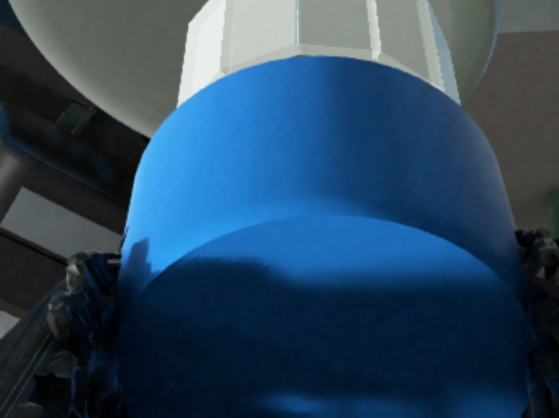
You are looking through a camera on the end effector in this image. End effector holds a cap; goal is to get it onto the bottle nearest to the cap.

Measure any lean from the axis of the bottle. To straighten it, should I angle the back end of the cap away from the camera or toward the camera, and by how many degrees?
Away from the camera, 5 degrees
